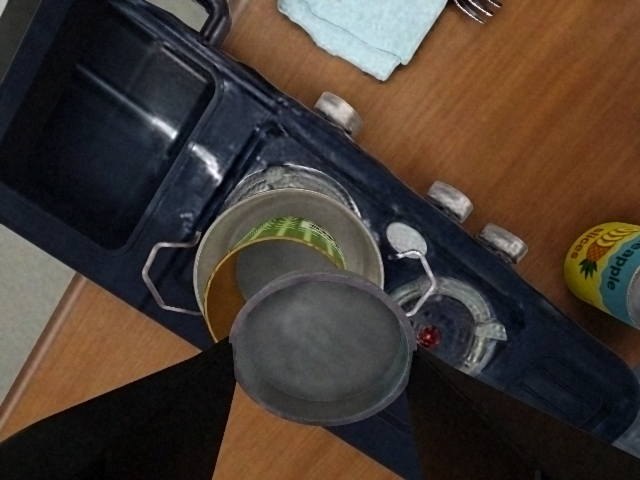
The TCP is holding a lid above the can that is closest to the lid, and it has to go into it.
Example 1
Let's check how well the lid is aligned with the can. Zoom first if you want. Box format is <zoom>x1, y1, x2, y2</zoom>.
<zoom>130, 140, 470, 480</zoom>
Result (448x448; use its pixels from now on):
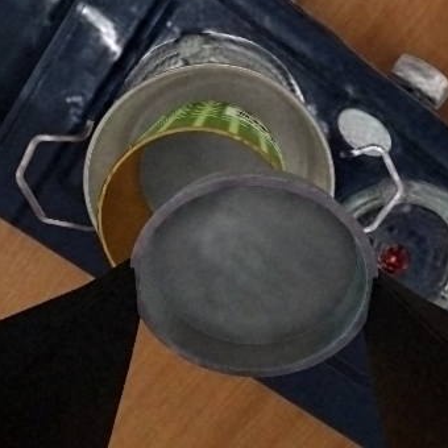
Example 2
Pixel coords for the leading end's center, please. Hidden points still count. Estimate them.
(253, 260)
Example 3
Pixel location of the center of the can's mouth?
(197, 224)
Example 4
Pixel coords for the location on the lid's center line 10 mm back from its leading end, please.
(252, 285)
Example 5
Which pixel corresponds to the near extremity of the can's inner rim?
(208, 130)
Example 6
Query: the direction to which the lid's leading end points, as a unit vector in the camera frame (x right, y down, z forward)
[0.02, -0.36, 0.93]
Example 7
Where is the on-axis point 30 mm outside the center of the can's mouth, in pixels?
(182, 277)
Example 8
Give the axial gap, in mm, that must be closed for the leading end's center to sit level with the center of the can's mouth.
15.2 mm
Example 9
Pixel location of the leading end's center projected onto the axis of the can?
(190, 247)
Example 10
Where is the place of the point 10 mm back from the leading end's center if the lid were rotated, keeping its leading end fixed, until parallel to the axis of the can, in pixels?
(253, 280)
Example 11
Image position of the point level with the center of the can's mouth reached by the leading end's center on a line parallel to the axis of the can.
(252, 235)
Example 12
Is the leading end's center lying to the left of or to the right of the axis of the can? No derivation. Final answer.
Right
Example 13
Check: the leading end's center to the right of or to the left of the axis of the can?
Right
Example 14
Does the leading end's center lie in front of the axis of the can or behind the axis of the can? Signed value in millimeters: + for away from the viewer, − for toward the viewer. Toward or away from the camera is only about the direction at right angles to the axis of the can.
1.4
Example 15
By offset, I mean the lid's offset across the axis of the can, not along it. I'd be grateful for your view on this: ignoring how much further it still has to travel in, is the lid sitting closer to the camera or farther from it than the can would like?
farther
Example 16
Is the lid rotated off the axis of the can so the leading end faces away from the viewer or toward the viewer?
Toward
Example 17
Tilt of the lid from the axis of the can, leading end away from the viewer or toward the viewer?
Toward
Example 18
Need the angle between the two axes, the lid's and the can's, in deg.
8
